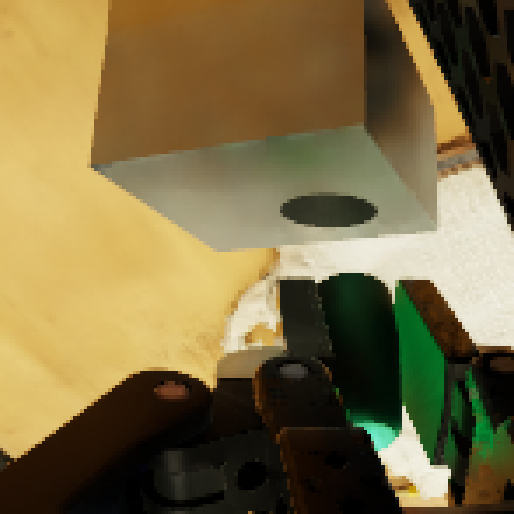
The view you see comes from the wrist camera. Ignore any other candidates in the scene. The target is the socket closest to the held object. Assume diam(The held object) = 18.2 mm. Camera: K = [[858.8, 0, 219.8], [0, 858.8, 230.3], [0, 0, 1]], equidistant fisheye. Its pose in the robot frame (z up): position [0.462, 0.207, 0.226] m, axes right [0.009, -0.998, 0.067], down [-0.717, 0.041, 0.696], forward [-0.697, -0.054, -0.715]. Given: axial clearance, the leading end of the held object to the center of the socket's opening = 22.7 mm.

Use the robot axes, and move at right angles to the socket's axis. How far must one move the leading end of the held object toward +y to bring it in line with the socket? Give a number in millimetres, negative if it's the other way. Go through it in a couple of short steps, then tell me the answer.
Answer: Move to the right ≈ -5.0 mm, along [0.09, -0.98, 0.18]
Move away from the viewer ≈ 7.9 mm, along [-0.89, -0.16, -0.43]
y: -5.0 × -0.98 + 7.9 × -0.16 = 3.6 mm
Answer: 3.6

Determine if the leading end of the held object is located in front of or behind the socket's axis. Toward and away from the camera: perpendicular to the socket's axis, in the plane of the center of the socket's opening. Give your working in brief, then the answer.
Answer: Leading end at [349, 300], socket at [328, 211]
Gap along the axis ≈ 22.7 mm
Pushed straight in, it lands at [351, 199]
Its miss has a component of 12.9 px toward the viewer
Scale that way ≈ 1.64 px/mm
Offset = 12.9 / 1.64 = 7.9 mm
Answer: In front

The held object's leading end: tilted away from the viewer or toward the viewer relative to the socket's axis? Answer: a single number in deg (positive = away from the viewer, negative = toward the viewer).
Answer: 26

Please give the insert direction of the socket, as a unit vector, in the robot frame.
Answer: [0.45, -0.12, -0.89]

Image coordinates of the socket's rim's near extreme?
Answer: [328, 193]

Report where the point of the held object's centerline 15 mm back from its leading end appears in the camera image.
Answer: [353, 358]

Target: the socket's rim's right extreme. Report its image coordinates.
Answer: [377, 212]

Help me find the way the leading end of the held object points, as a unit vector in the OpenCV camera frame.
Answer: [0.05, -0.70, 0.71]

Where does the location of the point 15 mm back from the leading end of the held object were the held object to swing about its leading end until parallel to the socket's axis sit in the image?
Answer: [347, 371]
